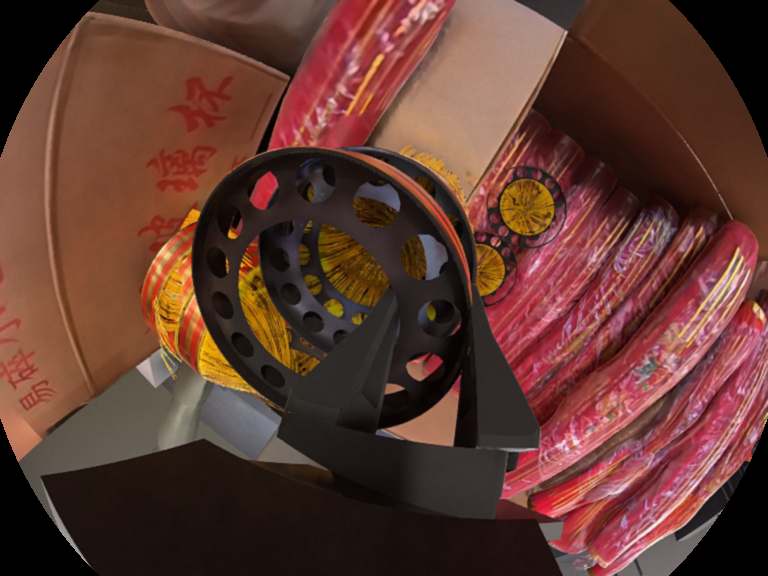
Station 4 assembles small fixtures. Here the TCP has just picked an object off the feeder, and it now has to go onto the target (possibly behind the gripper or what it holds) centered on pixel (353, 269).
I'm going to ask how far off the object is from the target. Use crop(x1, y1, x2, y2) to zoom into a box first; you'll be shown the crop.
crop(170, 30, 580, 440)
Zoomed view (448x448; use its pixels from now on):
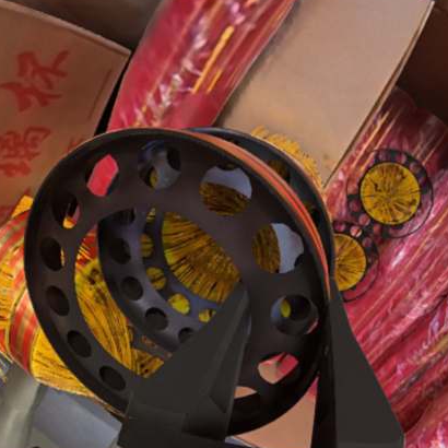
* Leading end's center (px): (170, 289)
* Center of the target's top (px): (200, 262)
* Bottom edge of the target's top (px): (206, 366)
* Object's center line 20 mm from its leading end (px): (153, 306)
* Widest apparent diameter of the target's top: 251 px
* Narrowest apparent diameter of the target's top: 228 px
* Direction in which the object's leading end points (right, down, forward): [0.24, -0.39, 0.89]
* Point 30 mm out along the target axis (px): (182, 279)
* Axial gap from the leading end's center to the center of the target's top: 33.9 mm
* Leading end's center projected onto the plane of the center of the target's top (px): (192, 268)
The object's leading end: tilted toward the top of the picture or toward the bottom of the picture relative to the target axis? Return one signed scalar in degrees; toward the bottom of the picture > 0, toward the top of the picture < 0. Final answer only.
-1
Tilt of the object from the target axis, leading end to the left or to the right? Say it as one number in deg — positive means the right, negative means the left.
0
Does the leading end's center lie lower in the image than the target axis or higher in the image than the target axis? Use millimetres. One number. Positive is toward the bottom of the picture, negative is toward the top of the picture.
5.0
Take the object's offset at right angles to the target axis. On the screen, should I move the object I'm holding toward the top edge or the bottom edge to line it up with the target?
top
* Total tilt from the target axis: 1°
